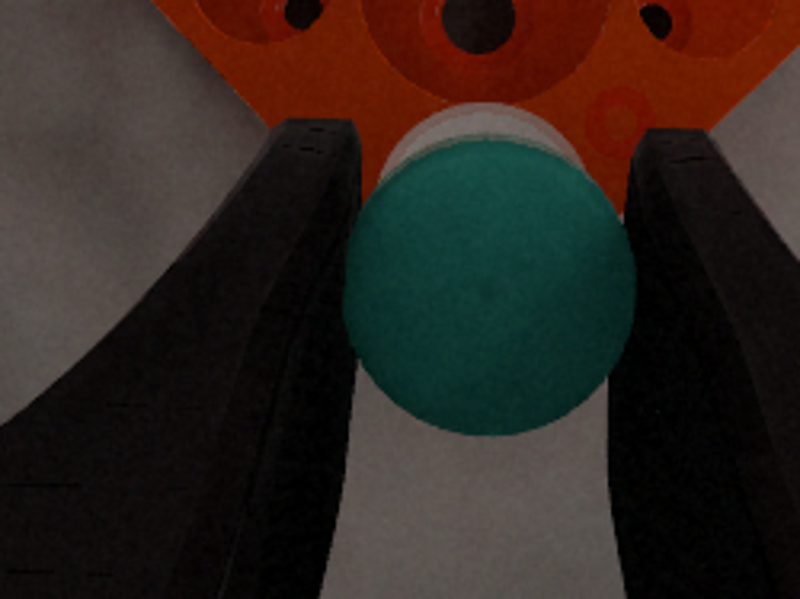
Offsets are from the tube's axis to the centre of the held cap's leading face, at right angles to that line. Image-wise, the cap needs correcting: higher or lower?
Higher
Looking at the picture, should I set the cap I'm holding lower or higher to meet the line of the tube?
higher
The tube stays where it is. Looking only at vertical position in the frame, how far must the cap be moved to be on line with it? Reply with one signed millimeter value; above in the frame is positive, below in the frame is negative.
+4.6 mm
